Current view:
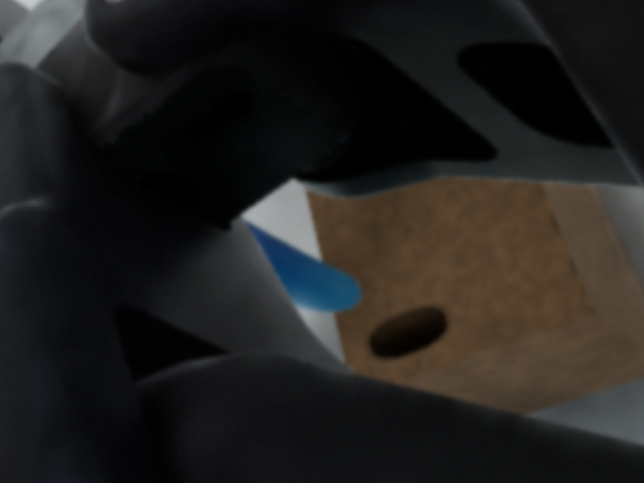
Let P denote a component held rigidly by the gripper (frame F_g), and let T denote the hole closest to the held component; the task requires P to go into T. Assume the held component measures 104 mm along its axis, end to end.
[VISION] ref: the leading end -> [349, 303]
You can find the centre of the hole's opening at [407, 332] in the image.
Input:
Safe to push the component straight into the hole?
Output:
No. Shift the component 6.5 mm toward the viewer. Then slide it straight in.
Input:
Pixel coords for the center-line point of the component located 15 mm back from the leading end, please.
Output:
[304, 281]
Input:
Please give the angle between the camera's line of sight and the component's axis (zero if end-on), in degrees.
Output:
34°
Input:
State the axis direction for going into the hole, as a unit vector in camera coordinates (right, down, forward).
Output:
[0.63, 0.43, 0.65]
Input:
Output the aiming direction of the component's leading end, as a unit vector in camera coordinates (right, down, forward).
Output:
[0.64, 0.43, 0.64]
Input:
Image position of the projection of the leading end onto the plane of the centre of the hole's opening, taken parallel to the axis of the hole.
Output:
[379, 318]
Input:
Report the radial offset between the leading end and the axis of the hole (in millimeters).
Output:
6.5 mm
